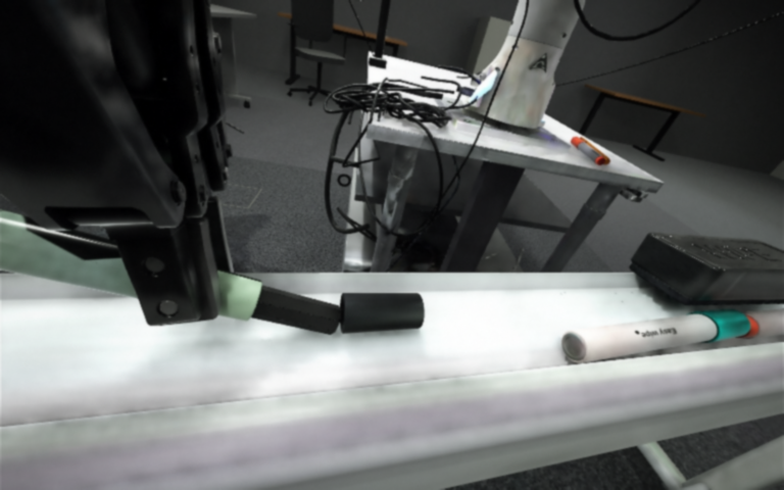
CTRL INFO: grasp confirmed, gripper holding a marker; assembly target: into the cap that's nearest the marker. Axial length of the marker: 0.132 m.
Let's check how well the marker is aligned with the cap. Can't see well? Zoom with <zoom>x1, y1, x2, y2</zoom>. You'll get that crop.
<zoom>230, 220, 380, 370</zoom>
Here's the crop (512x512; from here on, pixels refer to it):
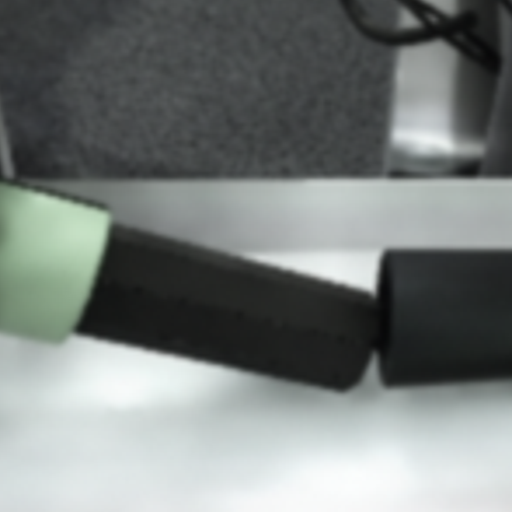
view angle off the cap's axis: 83°
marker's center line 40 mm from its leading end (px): (57, 268)
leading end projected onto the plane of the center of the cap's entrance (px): (381, 340)
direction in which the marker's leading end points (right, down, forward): [0.83, 0.33, 0.46]
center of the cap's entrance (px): (383, 317)
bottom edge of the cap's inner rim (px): (383, 375)
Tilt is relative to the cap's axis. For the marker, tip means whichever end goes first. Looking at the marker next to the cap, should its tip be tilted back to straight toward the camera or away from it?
Its tip should be tilted back toward the camera.
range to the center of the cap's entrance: 15.1 cm
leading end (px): (358, 341)
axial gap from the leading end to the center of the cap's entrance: 3.3 mm
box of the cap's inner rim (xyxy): [376, 262, 390, 374]
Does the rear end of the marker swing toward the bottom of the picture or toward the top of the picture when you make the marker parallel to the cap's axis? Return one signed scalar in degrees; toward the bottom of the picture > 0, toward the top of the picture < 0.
15
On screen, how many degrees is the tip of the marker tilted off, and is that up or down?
15°, down
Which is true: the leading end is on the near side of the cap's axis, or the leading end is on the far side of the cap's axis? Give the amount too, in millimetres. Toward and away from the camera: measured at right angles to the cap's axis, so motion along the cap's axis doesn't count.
Can't tell exactly from this view: somewhere between 7.0 mm to the near side and 9.0 mm to the far side. A closer look or another angle would help.
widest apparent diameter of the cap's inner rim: 112 px
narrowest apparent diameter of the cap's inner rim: 14 px
